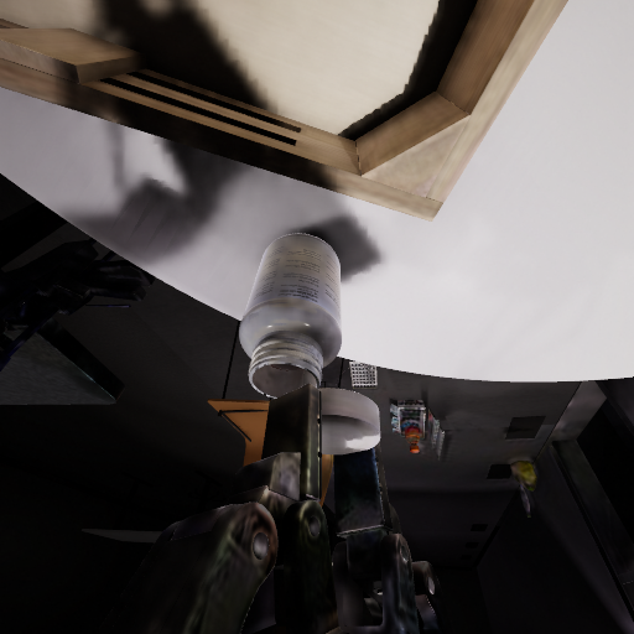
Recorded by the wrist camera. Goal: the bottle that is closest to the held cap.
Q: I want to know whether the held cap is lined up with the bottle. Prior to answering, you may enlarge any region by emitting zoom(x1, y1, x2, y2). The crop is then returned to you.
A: zoom(190, 250, 480, 540)
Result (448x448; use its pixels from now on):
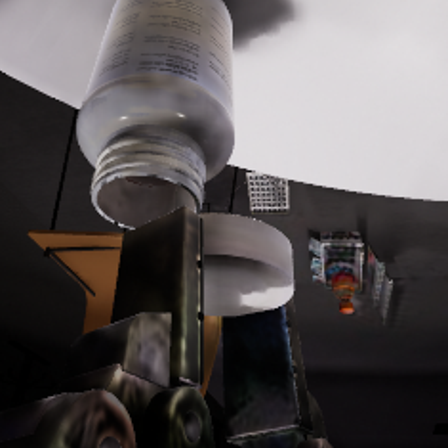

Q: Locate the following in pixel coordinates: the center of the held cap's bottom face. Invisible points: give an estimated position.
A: (218, 250)

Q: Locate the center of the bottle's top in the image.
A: (146, 204)

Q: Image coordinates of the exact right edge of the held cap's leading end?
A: (290, 257)

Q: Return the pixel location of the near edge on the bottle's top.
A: (145, 172)

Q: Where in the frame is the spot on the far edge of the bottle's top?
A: (147, 232)

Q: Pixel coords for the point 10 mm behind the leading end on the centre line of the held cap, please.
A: (217, 286)

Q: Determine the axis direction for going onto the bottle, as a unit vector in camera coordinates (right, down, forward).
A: [0.05, -0.71, 0.70]

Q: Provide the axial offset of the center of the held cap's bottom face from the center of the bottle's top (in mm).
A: 16

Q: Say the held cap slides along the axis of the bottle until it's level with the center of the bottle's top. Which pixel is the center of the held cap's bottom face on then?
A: (219, 200)

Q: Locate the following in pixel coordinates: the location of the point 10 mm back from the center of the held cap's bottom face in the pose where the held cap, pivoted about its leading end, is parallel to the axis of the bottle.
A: (218, 286)

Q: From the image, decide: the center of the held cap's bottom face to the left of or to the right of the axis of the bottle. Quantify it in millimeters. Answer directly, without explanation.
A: 22 mm right

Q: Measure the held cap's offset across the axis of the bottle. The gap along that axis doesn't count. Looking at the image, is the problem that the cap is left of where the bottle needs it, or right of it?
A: It's right of it.

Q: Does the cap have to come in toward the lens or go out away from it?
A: out

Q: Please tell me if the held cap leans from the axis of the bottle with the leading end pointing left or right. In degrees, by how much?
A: 1° right

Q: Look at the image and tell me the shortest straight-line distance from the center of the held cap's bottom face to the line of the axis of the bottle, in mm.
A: 23
